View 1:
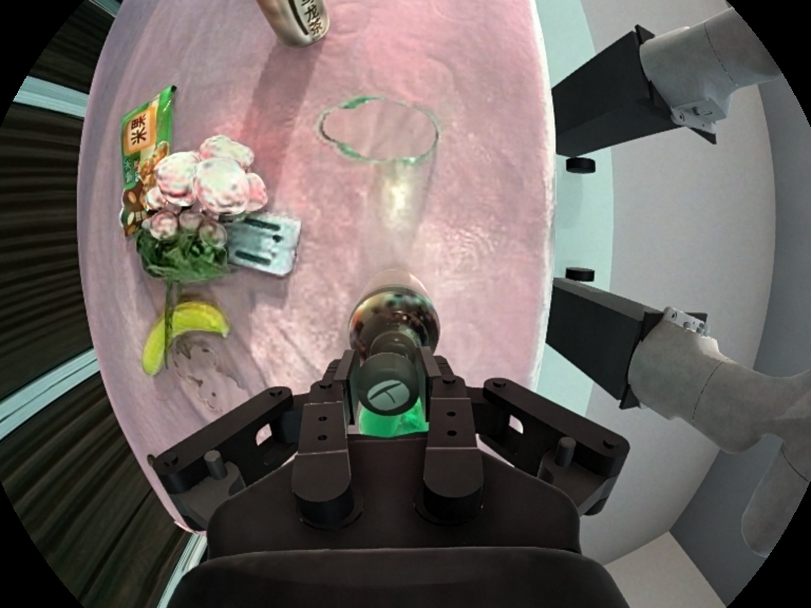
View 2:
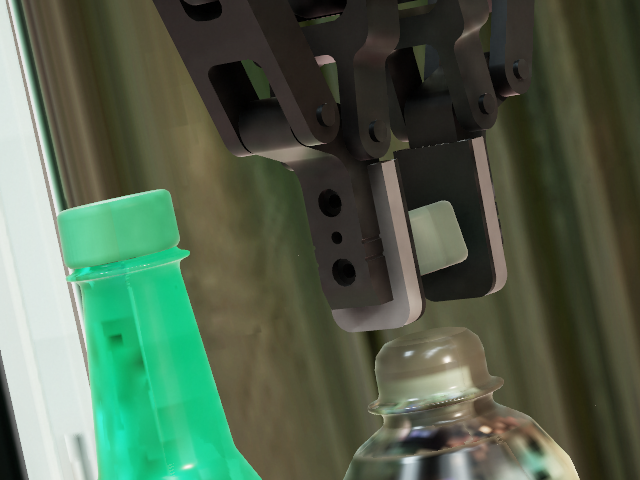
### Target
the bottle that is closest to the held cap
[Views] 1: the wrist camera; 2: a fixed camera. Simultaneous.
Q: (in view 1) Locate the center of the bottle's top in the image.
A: x=393, y=360

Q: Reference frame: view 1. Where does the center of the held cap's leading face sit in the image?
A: x=388, y=376

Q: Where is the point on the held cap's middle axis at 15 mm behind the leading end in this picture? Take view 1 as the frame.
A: x=388, y=395

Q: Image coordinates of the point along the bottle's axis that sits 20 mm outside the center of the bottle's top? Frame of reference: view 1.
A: x=394, y=377

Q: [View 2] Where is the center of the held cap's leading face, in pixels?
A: x=410, y=279

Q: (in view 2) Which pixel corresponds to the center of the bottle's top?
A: x=424, y=333

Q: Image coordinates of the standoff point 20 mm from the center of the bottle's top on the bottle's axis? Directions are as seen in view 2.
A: x=406, y=250

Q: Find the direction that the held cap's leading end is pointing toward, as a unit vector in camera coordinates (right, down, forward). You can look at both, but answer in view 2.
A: [0.33, 0.94, -0.02]

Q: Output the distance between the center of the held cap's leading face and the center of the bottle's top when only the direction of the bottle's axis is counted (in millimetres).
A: 13 mm

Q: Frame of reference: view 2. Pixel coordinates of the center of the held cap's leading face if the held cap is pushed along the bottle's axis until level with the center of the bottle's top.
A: x=421, y=332

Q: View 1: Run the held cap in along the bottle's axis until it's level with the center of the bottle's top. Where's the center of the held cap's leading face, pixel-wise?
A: x=388, y=365

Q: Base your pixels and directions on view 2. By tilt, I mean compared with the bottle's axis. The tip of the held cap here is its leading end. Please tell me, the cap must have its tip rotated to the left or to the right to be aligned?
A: To the left.

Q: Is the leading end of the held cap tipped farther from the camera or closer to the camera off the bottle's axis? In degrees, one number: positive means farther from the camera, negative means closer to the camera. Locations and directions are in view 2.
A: -5

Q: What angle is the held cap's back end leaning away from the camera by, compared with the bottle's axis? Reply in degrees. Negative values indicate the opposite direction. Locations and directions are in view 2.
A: 5

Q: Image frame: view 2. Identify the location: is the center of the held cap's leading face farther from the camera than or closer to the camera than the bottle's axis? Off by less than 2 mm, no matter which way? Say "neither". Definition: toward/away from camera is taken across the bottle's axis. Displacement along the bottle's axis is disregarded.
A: farther

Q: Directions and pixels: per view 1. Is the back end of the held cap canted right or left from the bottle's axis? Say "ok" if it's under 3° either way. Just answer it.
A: ok
